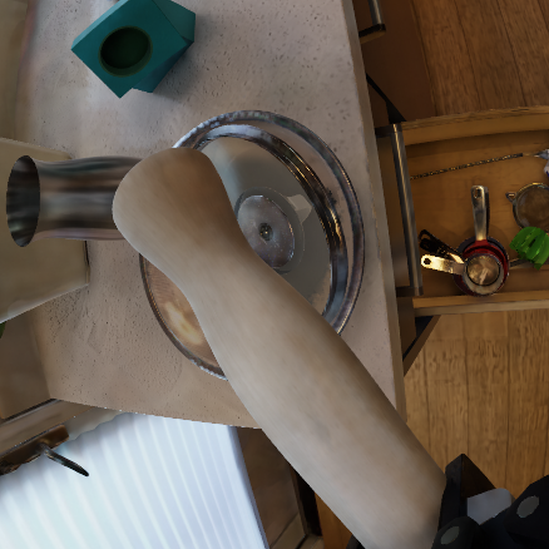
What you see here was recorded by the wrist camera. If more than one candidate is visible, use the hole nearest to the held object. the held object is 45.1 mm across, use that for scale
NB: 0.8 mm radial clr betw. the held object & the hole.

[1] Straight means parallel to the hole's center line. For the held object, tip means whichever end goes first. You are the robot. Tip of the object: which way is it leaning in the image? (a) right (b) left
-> b
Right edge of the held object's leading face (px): (208, 165)
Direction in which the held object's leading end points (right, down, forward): [-0.62, -0.76, 0.21]

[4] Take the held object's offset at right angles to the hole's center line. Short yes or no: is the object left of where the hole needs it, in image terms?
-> No

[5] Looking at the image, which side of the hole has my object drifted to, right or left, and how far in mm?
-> Right, 1.7 mm

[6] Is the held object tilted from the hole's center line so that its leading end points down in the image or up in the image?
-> Up

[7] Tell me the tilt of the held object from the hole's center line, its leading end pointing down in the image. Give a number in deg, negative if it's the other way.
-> -11
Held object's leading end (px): (162, 191)
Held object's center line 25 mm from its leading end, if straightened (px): (173, 228)
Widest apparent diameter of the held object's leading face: 108 px
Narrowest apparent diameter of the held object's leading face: 72 px
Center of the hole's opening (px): (125, 51)
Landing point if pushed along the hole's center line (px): (126, 48)
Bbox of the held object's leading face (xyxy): [111, 145, 208, 232]
